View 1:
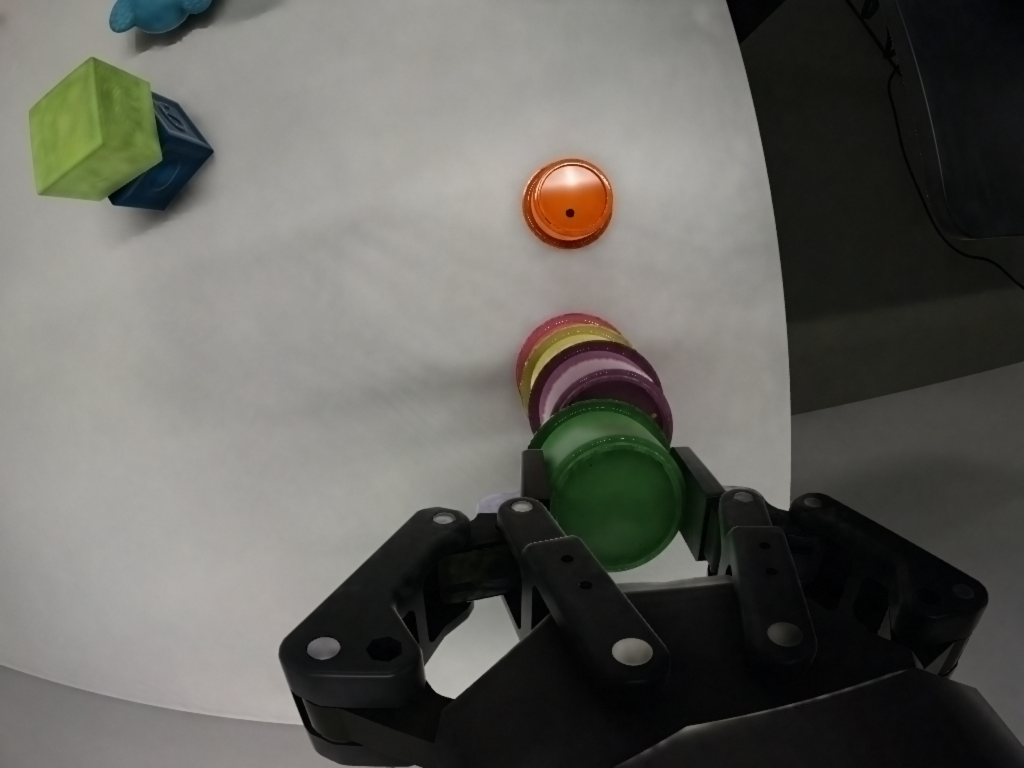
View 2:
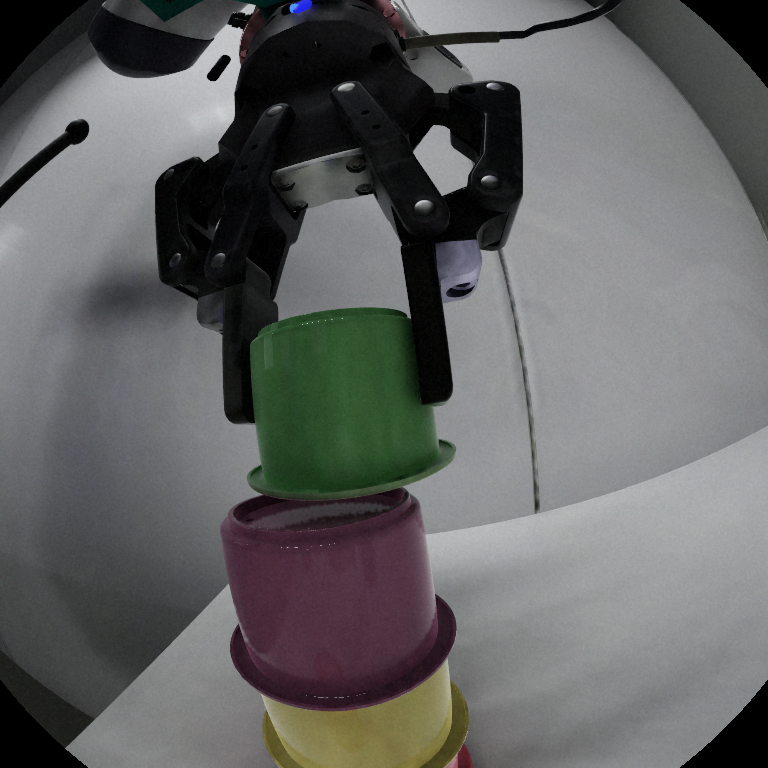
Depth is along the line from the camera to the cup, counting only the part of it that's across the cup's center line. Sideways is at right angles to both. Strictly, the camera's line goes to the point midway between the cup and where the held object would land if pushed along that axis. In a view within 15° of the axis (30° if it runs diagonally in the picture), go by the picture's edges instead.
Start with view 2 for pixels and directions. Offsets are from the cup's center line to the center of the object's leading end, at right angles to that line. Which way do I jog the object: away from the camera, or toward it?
toward
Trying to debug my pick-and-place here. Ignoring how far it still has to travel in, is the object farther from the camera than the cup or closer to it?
Farther
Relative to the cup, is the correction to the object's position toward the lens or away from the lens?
Toward the lens
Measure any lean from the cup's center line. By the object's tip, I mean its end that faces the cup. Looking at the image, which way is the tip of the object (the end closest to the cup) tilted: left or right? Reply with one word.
right
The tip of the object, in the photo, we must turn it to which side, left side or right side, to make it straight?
left
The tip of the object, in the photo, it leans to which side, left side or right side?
right
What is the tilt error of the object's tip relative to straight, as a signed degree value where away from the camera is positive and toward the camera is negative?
+5.0°
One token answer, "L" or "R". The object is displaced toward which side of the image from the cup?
R
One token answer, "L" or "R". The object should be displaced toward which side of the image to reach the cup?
L
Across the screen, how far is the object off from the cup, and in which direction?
9.5 mm to the right
